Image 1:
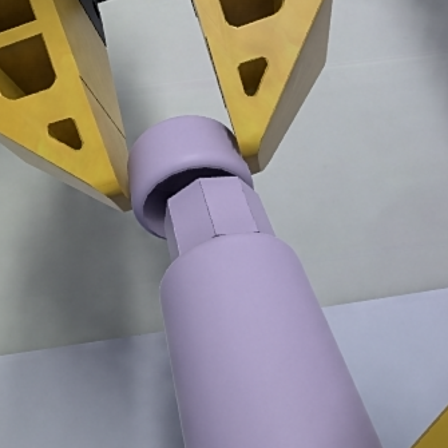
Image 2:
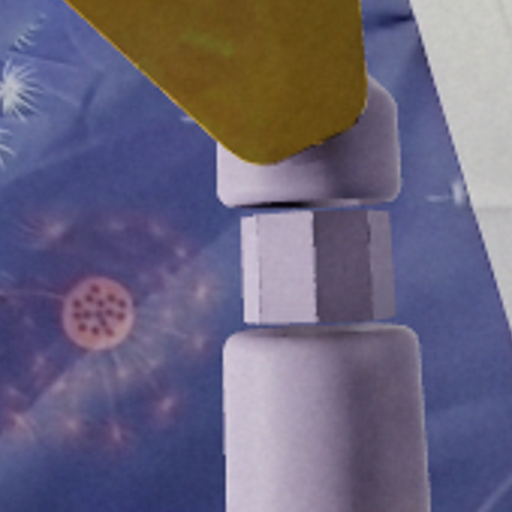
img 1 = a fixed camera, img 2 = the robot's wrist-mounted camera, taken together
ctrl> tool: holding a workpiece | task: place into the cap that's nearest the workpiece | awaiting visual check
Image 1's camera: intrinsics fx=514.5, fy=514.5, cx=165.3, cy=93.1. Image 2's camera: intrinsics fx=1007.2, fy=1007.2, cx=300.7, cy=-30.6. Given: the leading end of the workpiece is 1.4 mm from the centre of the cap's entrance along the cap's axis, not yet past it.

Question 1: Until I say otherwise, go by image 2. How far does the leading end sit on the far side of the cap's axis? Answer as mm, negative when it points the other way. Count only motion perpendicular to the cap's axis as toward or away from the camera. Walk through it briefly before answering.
Image 2: leading end at (315, 215), cap at (310, 203)
Image 1: leading end at (210, 210), cap at (195, 205)
Let g be the gap along the axis, d the offset away from image 2's camera, and s the offset to the right in image 2
s ≈ 0.5 mm
In image 2 it looks 1.3 mm out along the axis: 1.0 g + 0.05 d = 1.3
In image 1 it looks 2.3 mm across the axis (right is positive): -1.0 d + 0.04 s = 2.3
Solving: g = 1.4 mm, d = -2.3 mm
Answer: -2.3
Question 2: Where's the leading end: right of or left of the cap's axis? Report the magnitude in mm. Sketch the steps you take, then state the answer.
Leading end at (315, 215), cap at (310, 203)
Gap along the axis ≈ 1.4 mm
Pushed straight in, it lands at (314, 202)
Its miss has a component of 4.5 px right
Scale that way ≈ 8.62 px/mm
Offset = 4.5 / 8.62 = 0.5 mm
Answer: 0.5 mm right
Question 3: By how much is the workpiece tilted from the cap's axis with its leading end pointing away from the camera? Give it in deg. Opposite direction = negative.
+1
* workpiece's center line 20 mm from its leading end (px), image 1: (244, 320)
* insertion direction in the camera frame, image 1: [-0.15, -0.59, 0.79]
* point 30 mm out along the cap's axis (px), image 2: (321, 485)
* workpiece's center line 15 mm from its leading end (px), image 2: (321, 355)
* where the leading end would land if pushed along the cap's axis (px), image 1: (209, 204)
